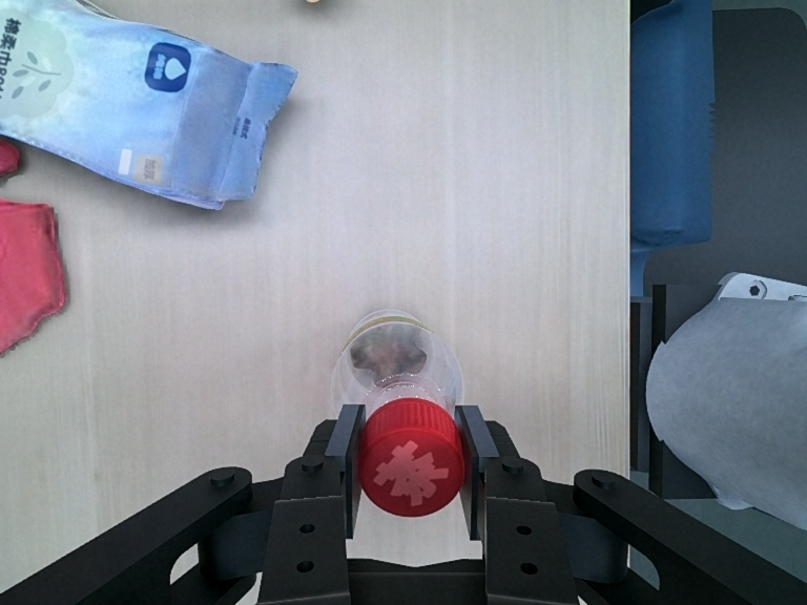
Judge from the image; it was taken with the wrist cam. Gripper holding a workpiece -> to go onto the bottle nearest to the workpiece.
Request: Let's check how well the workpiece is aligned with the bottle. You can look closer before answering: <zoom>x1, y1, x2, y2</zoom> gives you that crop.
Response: <zoom>320, 360, 520, 560</zoom>
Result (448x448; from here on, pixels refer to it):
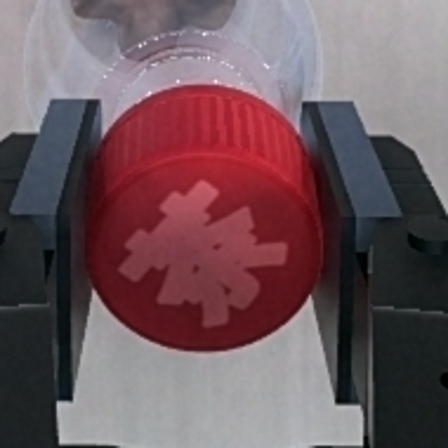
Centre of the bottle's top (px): (195, 163)
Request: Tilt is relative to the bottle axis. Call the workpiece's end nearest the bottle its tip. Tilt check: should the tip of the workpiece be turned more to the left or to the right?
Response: left
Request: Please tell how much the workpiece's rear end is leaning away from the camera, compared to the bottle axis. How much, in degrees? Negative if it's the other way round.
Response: 13.2
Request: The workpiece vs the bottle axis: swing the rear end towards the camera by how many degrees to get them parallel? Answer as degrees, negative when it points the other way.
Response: 13.2
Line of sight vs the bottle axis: 17.2 degrees
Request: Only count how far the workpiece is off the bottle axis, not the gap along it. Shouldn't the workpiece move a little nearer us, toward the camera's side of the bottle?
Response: No
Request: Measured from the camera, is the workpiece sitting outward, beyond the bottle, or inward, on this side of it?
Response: Inward
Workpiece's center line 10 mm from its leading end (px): (202, 227)
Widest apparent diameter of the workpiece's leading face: 221 px
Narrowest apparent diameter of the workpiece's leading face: 195 px
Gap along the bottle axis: 11.2 mm
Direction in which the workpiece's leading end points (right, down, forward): [0.00, -0.27, 0.96]
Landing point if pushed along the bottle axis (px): (196, 158)
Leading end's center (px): (201, 183)
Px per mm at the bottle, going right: 7.0
